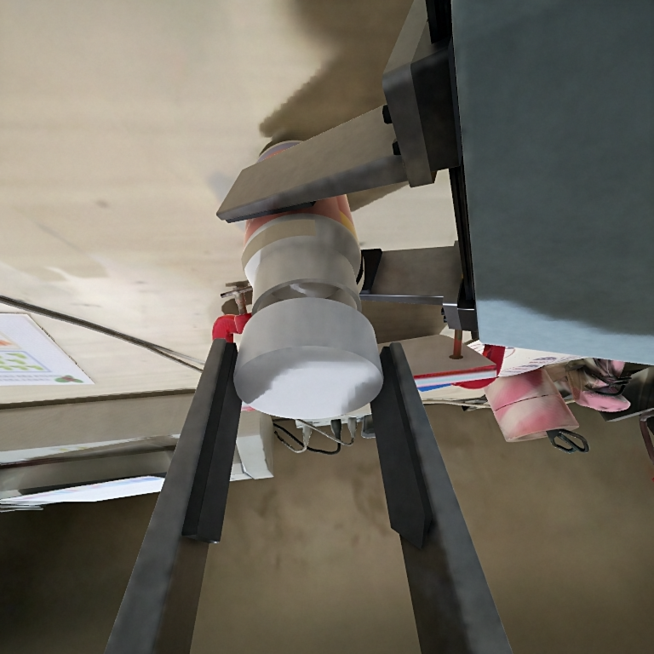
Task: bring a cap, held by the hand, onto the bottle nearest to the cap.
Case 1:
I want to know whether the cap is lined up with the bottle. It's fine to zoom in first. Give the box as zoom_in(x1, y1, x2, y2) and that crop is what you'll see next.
zoom_in(220, 220, 410, 410)
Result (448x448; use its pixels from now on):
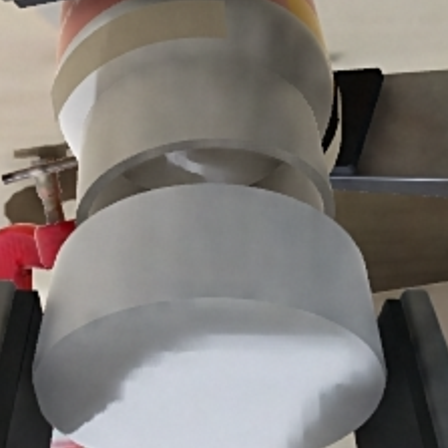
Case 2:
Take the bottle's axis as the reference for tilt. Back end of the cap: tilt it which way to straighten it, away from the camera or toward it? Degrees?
Away from the camera, 7°
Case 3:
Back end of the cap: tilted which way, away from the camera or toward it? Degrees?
Toward the camera, 7°
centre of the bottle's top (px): (208, 230)
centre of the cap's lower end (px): (211, 297)
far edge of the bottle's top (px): (214, 295)
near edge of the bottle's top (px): (199, 138)
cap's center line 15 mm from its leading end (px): (211, 375)
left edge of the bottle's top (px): (77, 242)
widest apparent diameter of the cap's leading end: 315 px
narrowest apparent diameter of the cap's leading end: 192 px
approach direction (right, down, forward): [-0.12, -0.82, 0.55]
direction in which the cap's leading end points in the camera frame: [-0.04, -0.75, 0.66]
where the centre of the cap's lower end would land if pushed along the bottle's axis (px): (205, 231)
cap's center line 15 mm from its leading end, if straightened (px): (219, 380)
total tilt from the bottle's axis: 8°
